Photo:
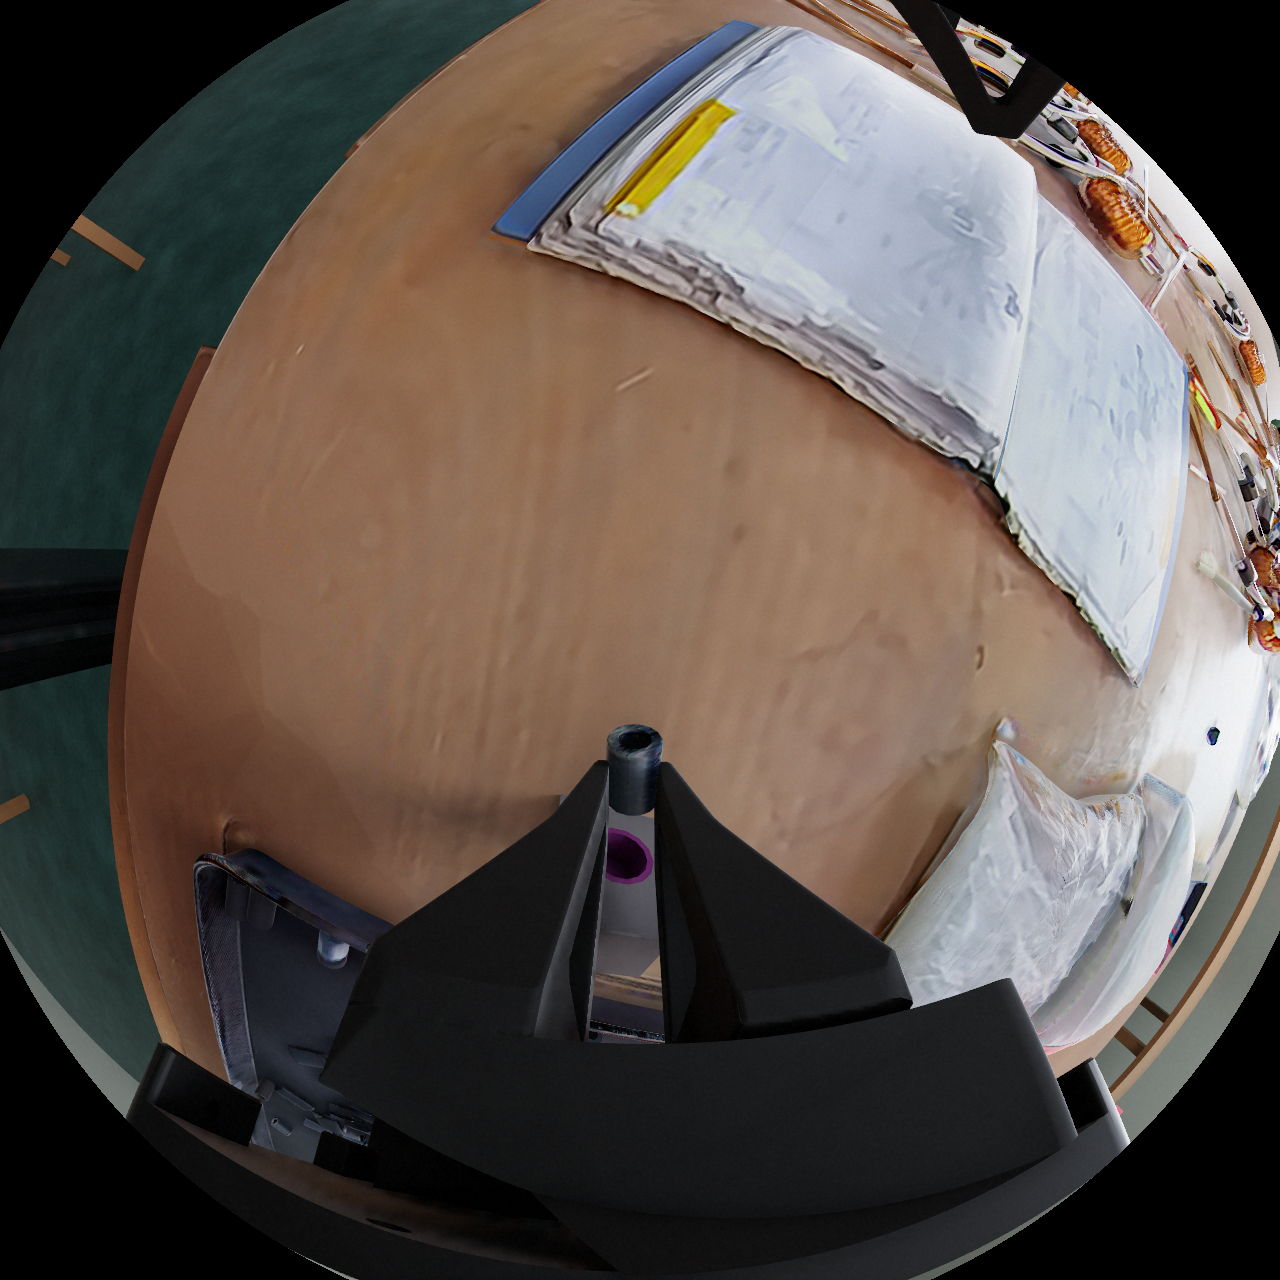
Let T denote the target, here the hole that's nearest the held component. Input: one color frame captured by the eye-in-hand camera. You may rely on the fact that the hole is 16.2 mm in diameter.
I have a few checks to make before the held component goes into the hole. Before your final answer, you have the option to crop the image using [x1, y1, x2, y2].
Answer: [520, 710, 740, 930]
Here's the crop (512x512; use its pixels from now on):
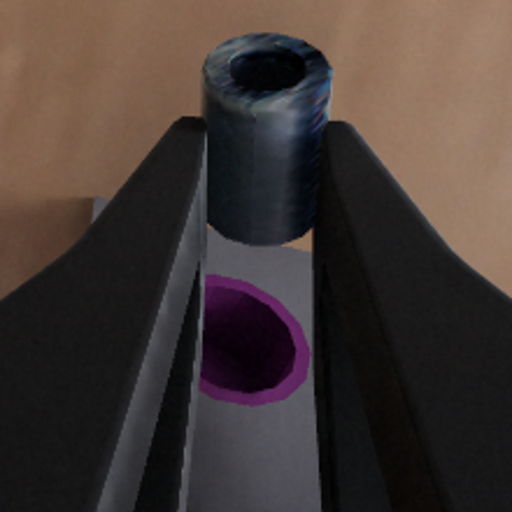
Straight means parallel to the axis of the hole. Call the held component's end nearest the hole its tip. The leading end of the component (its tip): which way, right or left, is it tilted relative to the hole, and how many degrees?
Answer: Right, 18°
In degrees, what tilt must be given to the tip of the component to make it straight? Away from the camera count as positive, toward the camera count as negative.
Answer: -7°
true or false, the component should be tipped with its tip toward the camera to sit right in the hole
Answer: true
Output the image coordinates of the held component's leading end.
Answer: (261, 207)
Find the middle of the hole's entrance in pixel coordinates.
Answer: (231, 337)
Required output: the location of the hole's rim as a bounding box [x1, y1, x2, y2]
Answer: [165, 285, 296, 392]
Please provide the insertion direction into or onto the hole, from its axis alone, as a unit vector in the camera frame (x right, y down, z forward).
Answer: [-0.36, 0.85, 0.37]
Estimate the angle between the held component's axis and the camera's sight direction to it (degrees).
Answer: 47
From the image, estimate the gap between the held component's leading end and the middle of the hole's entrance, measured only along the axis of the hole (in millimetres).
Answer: 20
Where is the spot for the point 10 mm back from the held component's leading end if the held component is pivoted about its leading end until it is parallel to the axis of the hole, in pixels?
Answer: (296, 139)
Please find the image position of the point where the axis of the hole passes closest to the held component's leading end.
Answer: (296, 223)
